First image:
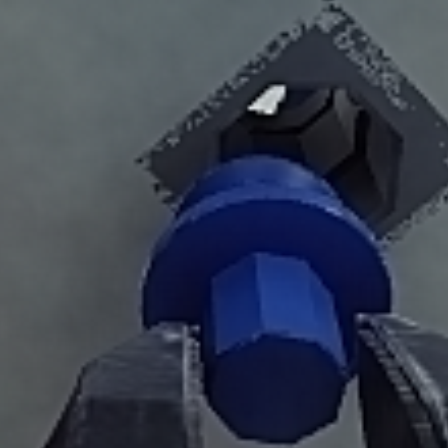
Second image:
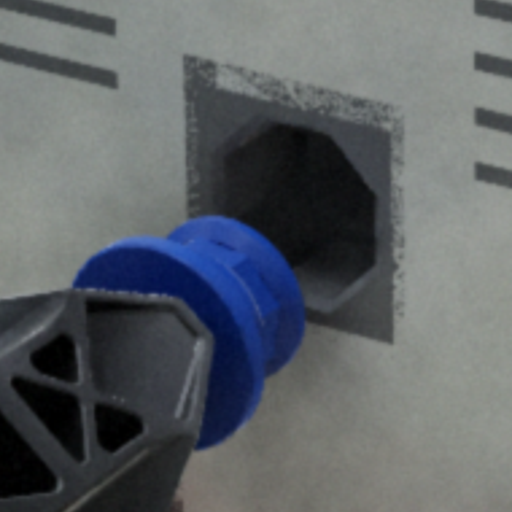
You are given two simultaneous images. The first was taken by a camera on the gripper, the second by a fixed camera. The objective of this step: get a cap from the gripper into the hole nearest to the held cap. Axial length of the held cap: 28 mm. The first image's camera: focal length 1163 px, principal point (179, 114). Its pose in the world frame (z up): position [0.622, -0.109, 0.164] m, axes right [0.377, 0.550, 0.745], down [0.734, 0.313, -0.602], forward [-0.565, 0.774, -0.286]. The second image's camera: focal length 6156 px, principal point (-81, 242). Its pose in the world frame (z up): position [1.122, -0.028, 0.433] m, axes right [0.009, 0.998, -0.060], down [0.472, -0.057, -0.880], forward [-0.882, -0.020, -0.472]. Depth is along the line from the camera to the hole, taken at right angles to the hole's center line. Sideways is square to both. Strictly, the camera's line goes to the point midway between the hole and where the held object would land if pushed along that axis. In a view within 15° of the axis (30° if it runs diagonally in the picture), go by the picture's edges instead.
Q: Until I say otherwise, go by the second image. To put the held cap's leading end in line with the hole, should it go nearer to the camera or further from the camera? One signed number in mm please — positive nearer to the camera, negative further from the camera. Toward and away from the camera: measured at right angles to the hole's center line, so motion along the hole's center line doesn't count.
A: +5.1
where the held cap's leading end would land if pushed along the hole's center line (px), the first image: (251, 196)
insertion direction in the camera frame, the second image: [0.60, -0.36, 0.72]
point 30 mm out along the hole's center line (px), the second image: (127, 317)
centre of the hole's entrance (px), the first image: (303, 170)
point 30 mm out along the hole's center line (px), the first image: (343, 313)
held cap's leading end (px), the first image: (256, 227)
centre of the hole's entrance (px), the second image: (295, 212)
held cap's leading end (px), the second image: (242, 289)
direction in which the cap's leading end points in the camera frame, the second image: [0.59, -0.39, 0.71]
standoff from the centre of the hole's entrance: 7.6 mm
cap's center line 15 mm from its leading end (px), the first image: (266, 305)
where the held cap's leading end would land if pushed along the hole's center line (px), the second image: (283, 262)
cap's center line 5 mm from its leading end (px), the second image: (215, 308)
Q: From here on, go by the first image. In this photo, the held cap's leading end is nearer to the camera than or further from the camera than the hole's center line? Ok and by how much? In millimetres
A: 1.7 mm further
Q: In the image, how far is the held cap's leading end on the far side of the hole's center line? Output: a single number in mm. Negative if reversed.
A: +1.7
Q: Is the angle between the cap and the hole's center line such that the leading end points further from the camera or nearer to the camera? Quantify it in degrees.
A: 1.4° nearer
